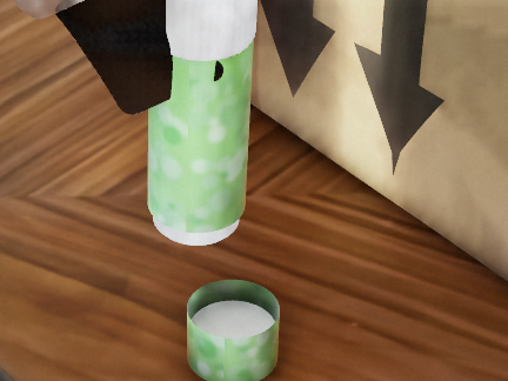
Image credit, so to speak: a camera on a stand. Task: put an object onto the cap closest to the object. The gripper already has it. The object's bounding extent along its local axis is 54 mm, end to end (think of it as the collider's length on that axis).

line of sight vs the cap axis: 48.6 degrees
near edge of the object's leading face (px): [195, 249]
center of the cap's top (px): [233, 326]
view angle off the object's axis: 51.3 degrees
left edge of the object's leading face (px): [152, 221]
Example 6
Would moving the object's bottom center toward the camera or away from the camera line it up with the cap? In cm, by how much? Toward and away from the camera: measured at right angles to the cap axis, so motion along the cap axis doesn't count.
0.0 cm
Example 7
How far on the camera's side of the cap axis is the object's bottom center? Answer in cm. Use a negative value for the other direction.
0.0
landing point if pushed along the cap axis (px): [195, 327]
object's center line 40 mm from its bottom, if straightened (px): [196, 41]
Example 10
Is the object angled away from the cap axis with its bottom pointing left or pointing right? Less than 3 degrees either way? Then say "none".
none
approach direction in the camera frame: [-0.01, 0.77, 0.64]
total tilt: 1.0 degrees
